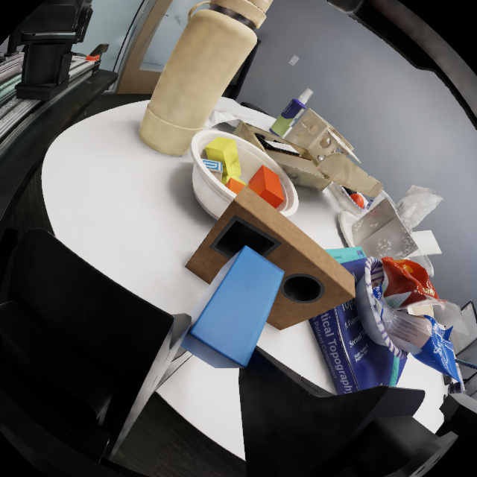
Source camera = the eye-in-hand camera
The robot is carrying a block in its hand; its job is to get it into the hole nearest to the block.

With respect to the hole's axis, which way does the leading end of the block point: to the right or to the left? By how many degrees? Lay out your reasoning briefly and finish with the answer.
Leading end at (251, 269)
50 mm back along its center line: (215, 333)
If it were straight, that would be at (222, 335)
The difference has a component of 7.4 px to the left
At about 1.97 px/mm, that's 7.4 / 1.97 = 3.8 mm
Its back end leans asin(3.8 / 50) = 4° that way, so its leading end points to the right
Final answer: 4° right
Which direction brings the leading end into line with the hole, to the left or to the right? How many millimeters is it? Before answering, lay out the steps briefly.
Leading end at (251, 269), hole at (242, 245)
Gap along the axis ≈ 20.1 mm
Pushed straight in, it lands at (259, 249)
Its miss has a component of 17.0 px to the right
Scale that way ≈ 1.39 px/mm
Offset = 17.0 / 1.39 = 12.2 mm
Final answer: 12.2 mm left
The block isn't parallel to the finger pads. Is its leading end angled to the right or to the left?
right
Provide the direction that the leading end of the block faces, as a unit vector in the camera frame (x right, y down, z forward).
[0.40, -0.57, 0.72]
